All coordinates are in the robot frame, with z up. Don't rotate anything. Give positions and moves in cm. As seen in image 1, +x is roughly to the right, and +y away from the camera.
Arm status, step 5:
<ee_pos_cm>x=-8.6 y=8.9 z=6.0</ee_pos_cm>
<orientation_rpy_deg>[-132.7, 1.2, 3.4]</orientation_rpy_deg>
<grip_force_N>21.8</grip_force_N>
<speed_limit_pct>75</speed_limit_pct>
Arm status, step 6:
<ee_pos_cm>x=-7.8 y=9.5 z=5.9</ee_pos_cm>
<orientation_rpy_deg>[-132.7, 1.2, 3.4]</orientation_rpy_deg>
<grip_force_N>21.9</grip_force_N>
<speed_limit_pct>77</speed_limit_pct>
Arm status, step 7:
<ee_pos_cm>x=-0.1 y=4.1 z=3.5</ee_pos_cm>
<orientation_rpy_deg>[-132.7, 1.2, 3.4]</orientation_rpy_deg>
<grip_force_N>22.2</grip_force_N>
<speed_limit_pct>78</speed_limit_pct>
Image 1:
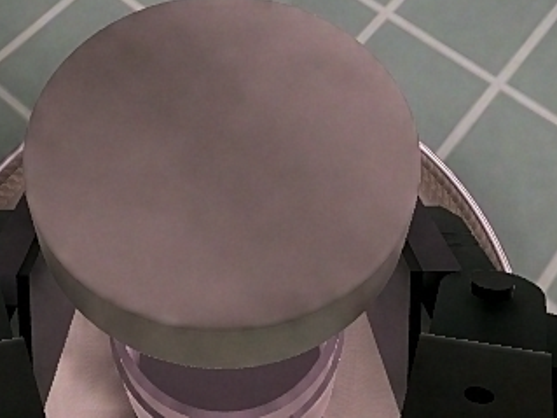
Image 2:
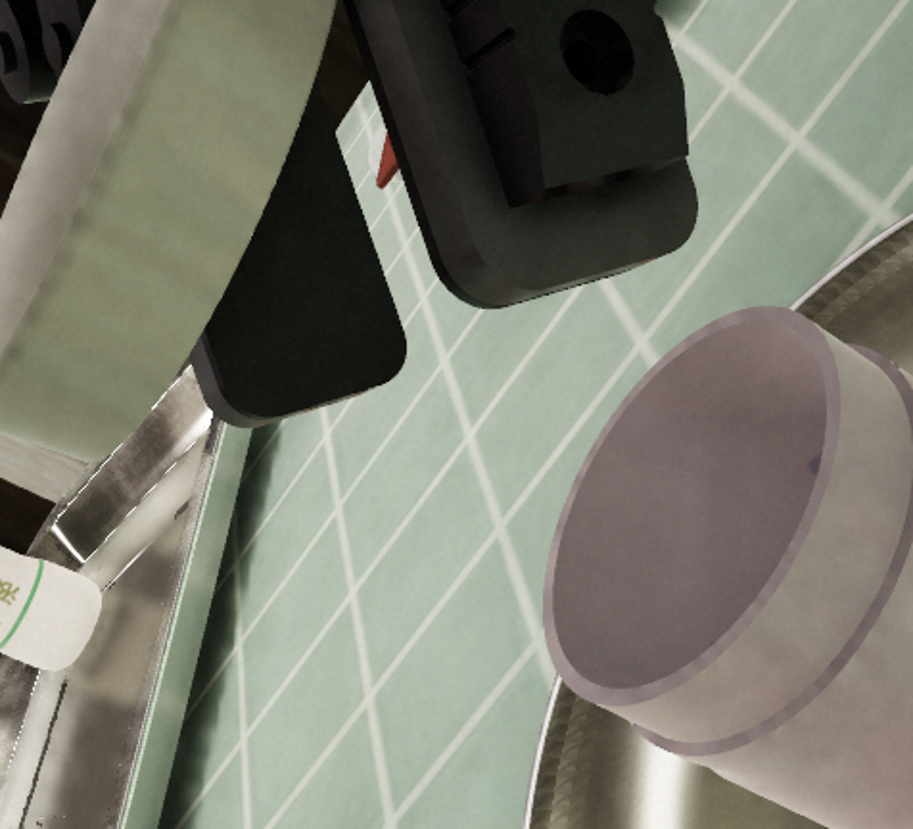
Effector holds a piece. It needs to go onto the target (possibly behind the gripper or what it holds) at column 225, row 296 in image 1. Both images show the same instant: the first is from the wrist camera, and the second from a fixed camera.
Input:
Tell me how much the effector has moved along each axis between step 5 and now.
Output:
x=8.5 y=-4.8 z=-2.5

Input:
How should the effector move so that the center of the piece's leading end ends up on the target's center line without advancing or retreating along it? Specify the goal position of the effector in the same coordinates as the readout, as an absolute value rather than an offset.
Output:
x=-0.2 y=4.5 z=3.5

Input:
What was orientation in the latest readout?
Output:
[-132.7, 1.2, 3.4]
